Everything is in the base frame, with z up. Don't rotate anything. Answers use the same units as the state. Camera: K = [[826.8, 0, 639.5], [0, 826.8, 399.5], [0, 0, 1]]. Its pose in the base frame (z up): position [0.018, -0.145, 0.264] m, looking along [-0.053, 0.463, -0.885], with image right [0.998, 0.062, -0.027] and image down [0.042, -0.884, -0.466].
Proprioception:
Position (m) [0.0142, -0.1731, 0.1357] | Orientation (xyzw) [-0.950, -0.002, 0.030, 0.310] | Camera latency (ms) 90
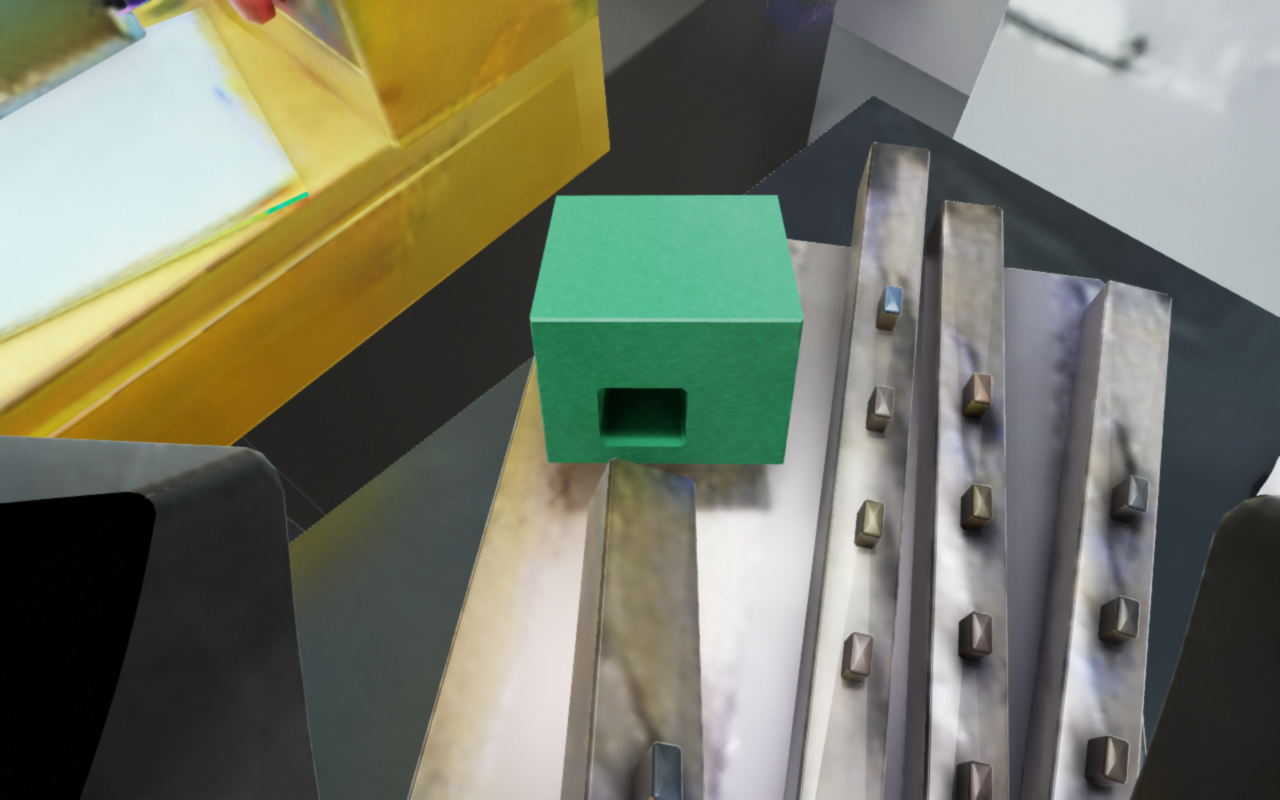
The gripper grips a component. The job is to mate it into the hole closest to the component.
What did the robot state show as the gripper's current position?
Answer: [0.0142, -0.1731, 0.1357]
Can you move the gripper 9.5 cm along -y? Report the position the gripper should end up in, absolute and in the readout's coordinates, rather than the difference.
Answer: [0.0142, -0.2681, 0.1357]
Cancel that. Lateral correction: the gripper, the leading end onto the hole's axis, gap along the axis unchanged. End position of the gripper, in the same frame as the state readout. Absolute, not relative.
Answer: [0.0141, -0.1715, 0.1398]
